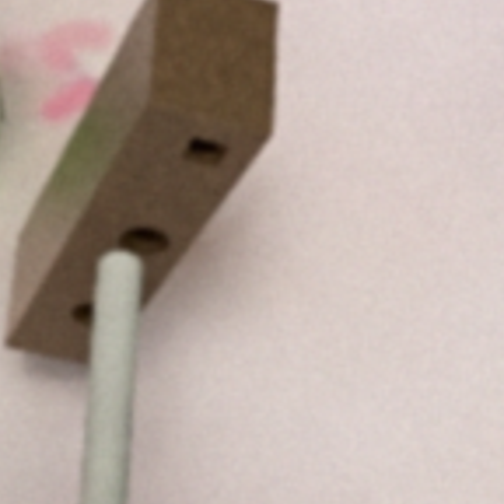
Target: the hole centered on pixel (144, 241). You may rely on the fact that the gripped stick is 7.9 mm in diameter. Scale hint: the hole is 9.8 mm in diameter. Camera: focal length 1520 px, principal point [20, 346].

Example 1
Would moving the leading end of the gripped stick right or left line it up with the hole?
right
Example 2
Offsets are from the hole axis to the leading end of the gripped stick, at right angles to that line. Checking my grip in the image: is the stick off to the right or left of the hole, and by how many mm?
Left, 4.1 mm
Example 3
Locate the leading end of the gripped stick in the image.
[120, 263]
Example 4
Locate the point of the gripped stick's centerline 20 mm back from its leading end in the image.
[113, 356]
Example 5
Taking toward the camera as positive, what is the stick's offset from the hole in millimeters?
12.2 mm
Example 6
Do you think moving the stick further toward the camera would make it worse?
Yes
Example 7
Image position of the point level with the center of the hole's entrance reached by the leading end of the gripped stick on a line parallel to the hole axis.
[125, 204]
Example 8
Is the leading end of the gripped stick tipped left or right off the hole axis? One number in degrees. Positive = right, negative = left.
-1
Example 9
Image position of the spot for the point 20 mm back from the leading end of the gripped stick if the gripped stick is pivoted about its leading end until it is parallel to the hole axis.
[111, 361]
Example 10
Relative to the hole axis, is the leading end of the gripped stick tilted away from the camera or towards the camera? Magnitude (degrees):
5° away
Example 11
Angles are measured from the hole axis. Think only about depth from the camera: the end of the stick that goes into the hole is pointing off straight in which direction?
Away from the camera
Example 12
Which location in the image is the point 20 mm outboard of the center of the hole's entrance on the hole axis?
[136, 332]
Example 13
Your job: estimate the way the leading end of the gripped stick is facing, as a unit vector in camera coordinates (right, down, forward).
[0.09, -0.83, 0.54]
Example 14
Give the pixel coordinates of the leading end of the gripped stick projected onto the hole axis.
[139, 298]
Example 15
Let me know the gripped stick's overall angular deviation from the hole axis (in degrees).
5
